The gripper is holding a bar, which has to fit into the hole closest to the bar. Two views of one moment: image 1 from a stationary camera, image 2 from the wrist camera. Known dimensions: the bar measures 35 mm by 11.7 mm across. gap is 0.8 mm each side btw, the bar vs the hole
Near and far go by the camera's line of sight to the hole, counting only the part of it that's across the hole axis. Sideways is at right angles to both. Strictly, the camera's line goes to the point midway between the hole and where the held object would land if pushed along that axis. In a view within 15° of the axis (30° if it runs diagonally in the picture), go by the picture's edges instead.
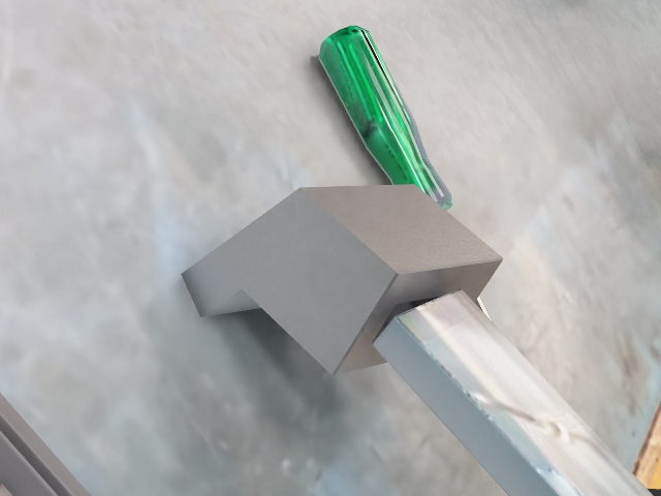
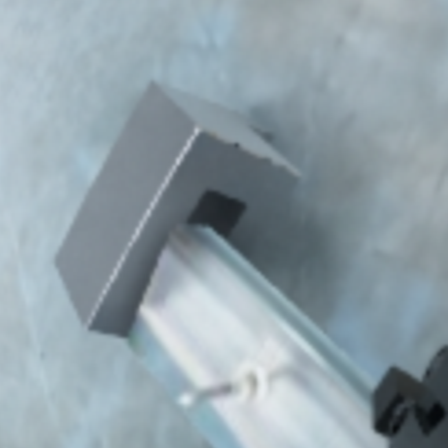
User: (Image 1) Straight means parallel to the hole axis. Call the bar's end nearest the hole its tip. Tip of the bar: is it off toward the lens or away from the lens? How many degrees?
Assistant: Toward the lens, 6°
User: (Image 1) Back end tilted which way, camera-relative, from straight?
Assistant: Away from the camera.
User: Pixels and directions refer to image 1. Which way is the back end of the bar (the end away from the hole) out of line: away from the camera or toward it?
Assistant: Away from the camera
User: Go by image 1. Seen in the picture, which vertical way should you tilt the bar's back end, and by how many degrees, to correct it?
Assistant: Up, 6°
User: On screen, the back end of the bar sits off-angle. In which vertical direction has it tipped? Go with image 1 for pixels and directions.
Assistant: Down
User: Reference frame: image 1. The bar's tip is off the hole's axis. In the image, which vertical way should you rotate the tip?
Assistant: Down
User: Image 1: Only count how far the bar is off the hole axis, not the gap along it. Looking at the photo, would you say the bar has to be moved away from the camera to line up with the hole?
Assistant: Yes
